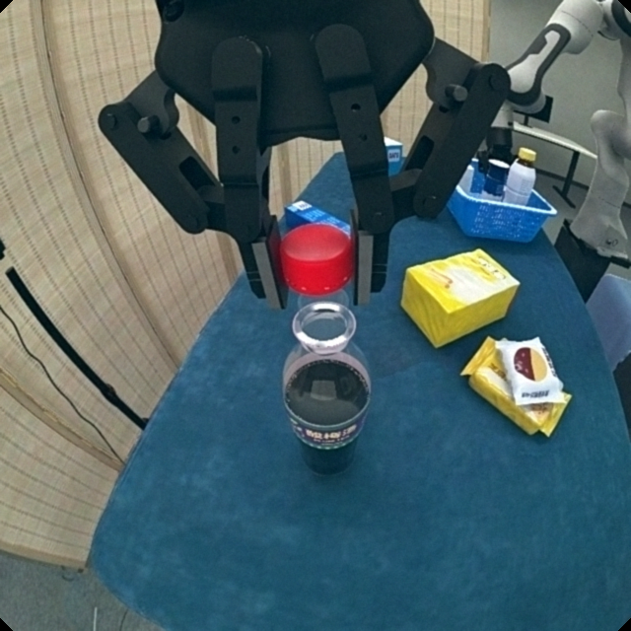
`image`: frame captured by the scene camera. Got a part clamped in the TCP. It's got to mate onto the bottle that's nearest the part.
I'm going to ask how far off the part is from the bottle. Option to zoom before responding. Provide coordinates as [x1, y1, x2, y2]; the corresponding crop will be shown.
[260, 220, 390, 350]
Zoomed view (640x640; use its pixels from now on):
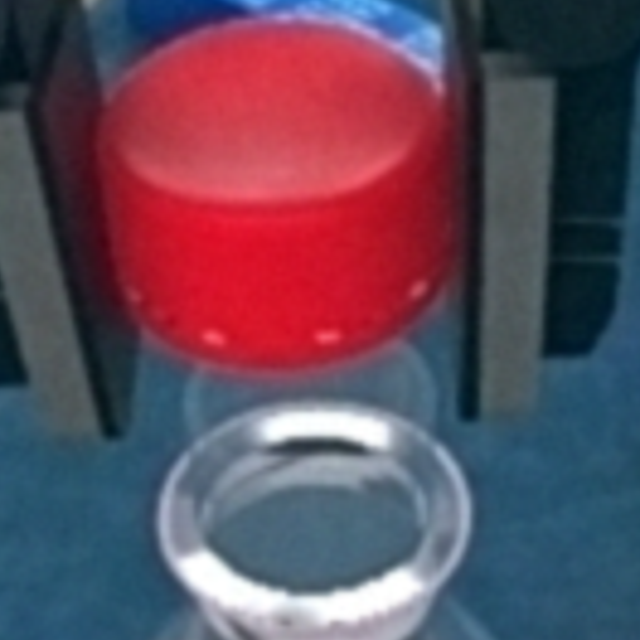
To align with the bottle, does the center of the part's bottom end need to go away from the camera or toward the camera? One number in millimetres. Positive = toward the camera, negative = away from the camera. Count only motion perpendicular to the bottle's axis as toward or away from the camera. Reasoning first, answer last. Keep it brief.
Bottom at (282, 253), bottle at (309, 394)
Gap along the axis ≈ 16.4 mm
Pushed straight on, it lands at (290, 384)
Its miss has a component of 10.9 px away from the camera
Scale that way ≈ 6.93 px/mm
Offset = 10.9 / 6.93 = 1.6 mm
Final answer: 1.6
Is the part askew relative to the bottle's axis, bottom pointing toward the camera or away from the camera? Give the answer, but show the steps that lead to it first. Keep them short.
If it were straight, the part would be seen about 52° from end-on
It's seen about 48° from end-on
Its top leans 52 - 48 = 4° toward the camera, so its bottom points away from the camera
Final answer: Away
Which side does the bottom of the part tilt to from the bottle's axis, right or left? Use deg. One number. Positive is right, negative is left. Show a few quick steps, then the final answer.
Bottom at (282, 253)
10 mm back along its center line: (275, 168)
If it were straight, that would be at (277, 162)
The difference has a component of 2.8 px left
At about 11.51 px/mm, that's 2.8 / 11.51 = 0.2 mm
Its top leans asin(0.2 / 10) = 1° that way, so its bottom points right
Final answer: 1
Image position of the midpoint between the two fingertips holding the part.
(286, 313)
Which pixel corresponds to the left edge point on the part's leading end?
(117, 265)
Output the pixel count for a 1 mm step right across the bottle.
10.2
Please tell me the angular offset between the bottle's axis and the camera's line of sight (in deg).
47 degrees
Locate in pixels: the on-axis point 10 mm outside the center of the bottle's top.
(306, 316)
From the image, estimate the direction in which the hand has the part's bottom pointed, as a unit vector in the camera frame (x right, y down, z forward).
[0.07, 0.64, 0.77]
